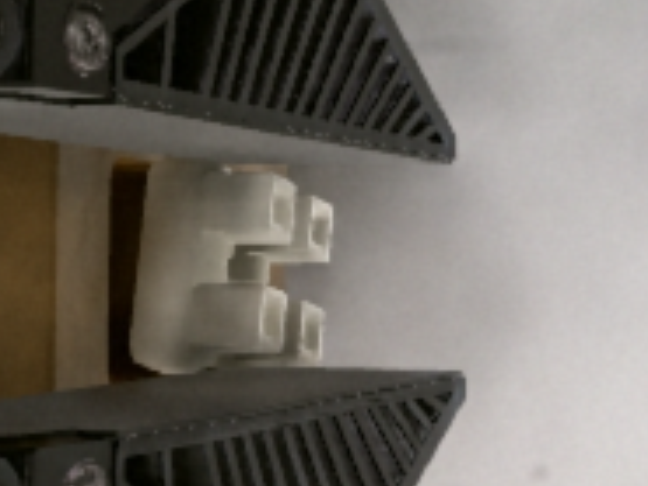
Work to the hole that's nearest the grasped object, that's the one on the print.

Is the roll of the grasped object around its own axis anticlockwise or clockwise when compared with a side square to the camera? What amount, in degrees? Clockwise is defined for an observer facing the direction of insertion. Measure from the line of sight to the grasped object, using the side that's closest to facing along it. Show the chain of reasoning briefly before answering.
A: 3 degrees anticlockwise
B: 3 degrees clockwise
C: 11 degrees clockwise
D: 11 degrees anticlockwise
Across its leading end, its midline runs from (159,374) to (180,174)
Square to the camera, that would run from (169,375) to (171,171)
So it's rolled about 11° clockwise
=> C

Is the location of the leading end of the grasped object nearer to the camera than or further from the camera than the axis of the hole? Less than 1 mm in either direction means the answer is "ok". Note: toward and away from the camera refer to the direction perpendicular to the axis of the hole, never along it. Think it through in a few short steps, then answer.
Leading end at (170,273), hole at (144,274)
Gap along the axis ≈ 3.8 mm
Pushed straight in, it lands at (134,273)
Its miss has a component of 10.5 px nearer to the camera
Scale that way ≈ 3.41 px/mm
Offset = 10.5 / 3.41 = 3.1 mm
=> nearer

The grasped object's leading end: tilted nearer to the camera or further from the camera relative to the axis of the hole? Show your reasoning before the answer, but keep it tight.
Leading end at (170,273)
10 mm back along its center line: (261,272)
If it were straight, that would be at (265,273)
The difference has a component of 3.7 px nearer to the camera
At about 2.78 px/mm, that's 3.7 / 2.78 = 1.3 mm
Its tail end leans asin(1.3 / 10) = 7° that way, so its leading end points further from the camera
=> further

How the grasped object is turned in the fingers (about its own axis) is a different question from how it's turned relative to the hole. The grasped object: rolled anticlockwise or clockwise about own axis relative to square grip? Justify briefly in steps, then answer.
Across its leading end, its midline runs from (159,374) to (180,174)
Square in the fingers, that would run from (169,375) to (171,171)
So it's rolled about 11° clockwise
=> clockwise

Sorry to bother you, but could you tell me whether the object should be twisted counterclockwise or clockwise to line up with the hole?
Counterclockwise

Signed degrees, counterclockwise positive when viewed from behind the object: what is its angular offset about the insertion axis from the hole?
-12
